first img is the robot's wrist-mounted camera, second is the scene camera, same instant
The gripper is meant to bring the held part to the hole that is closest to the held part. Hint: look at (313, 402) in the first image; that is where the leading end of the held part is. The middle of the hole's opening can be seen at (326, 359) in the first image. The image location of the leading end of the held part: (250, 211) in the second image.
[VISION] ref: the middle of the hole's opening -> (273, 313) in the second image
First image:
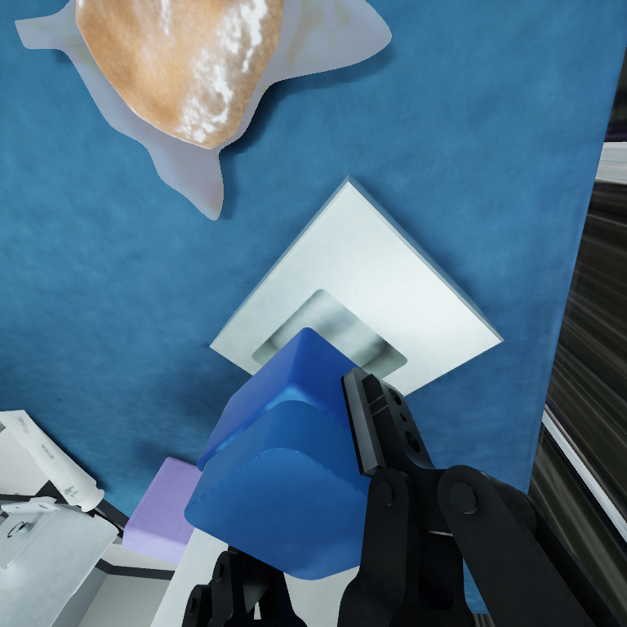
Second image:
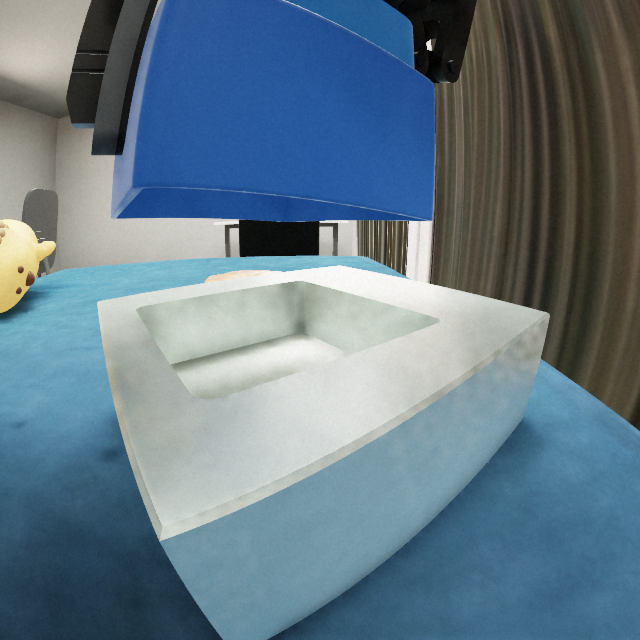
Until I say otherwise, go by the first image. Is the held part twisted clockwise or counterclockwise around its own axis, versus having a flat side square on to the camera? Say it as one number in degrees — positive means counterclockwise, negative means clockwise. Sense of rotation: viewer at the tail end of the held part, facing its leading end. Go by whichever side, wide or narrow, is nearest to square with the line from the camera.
-35.7
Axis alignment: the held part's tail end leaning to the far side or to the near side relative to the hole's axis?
Near side
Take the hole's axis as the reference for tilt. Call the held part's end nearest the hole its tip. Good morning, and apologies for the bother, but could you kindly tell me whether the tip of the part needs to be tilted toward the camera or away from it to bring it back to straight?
Toward
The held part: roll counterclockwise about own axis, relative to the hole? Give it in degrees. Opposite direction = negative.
-0.3
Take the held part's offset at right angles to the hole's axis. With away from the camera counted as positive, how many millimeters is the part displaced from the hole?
5.5 mm
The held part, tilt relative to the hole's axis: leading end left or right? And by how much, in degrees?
1.0 degrees left
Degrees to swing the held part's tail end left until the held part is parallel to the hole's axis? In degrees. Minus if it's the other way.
1.0
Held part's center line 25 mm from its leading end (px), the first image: (307, 446)
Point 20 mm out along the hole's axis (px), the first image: (322, 384)
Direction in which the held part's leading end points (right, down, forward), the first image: [0.10, -0.46, 0.88]
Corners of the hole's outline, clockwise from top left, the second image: (134, 307), (301, 280), (445, 320), (198, 404)
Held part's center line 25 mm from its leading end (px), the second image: (256, 118)
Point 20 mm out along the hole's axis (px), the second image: (271, 240)
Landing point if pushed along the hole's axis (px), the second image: (253, 317)
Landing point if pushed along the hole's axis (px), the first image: (319, 365)
